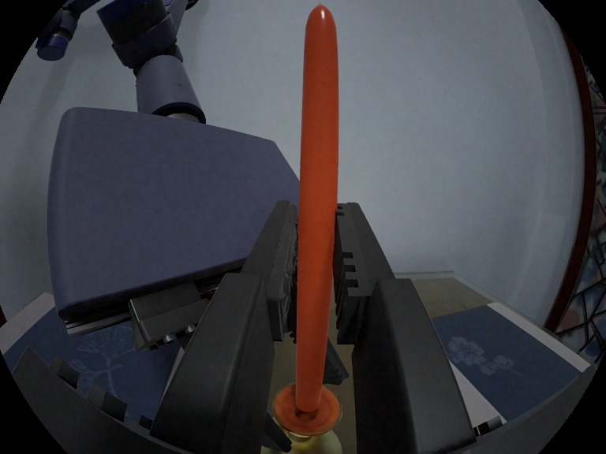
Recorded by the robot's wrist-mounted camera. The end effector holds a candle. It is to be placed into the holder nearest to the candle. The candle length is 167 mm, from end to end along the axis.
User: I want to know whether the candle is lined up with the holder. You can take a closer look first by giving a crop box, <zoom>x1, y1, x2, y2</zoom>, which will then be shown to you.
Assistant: <zoom>260, 310, 390, 440</zoom>
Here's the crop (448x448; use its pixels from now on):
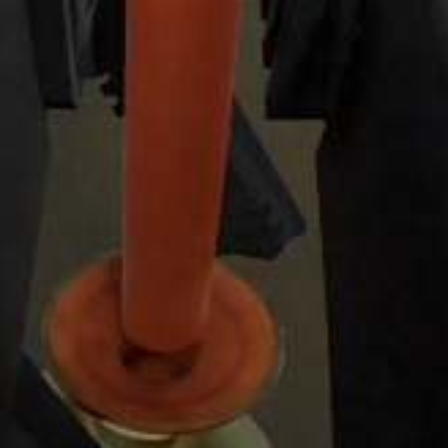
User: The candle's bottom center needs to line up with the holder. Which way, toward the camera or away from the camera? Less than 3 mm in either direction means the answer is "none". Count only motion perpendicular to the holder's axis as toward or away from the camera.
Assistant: none
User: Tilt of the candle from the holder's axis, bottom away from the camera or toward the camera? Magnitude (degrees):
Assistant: Away, 1°
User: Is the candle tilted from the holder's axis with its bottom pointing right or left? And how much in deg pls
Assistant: Right, 5°
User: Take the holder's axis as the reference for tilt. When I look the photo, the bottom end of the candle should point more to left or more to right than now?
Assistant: left
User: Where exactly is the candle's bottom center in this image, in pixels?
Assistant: [163, 322]
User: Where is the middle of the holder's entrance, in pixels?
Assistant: [163, 331]
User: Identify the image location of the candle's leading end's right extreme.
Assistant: [204, 329]
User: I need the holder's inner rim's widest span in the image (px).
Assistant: 217 px
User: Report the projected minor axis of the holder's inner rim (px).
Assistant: 165 px
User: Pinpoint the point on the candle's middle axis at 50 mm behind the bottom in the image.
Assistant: [180, 66]
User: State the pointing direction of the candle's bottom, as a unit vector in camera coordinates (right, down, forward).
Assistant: [-0.02, 0.98, 0.21]
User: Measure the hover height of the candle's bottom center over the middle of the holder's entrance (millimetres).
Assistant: 1.4 mm
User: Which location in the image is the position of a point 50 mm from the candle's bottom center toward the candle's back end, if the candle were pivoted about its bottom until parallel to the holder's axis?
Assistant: [226, 67]
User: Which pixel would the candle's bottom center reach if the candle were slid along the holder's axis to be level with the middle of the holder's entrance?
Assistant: [162, 327]
